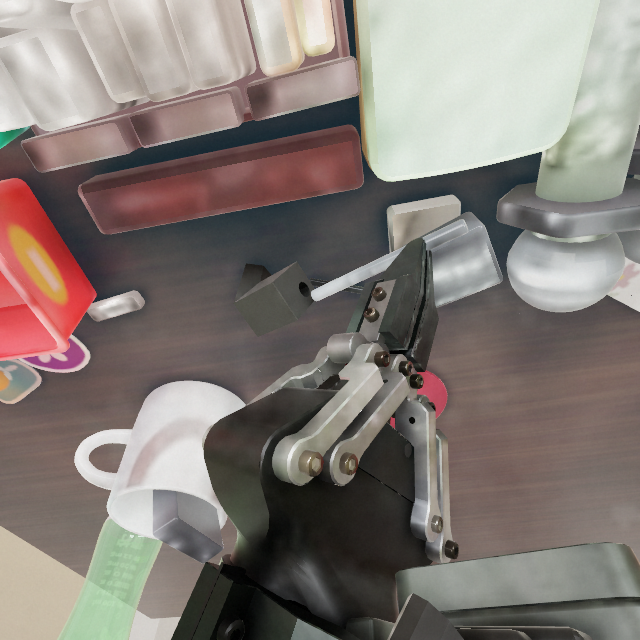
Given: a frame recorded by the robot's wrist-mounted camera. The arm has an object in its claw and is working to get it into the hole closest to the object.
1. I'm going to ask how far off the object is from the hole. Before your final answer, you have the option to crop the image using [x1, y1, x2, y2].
[270, 240, 370, 340]
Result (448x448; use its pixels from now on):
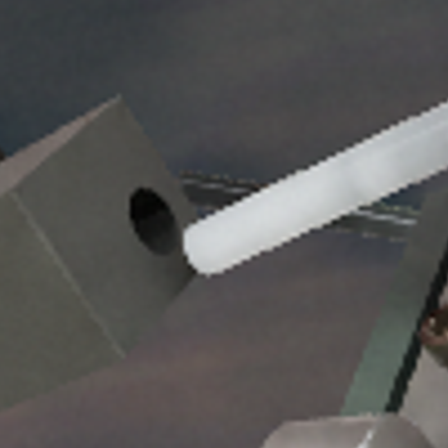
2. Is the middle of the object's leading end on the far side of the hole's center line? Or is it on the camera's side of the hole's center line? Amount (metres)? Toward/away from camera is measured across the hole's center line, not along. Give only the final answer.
0.0003 m to the far side
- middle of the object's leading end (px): [197, 251]
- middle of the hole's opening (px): [153, 221]
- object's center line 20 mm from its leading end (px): [329, 190]
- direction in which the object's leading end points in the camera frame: [-0.78, 0.32, 0.54]
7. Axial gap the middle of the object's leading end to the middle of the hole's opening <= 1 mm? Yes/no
no
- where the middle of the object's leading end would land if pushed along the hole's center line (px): [175, 262]
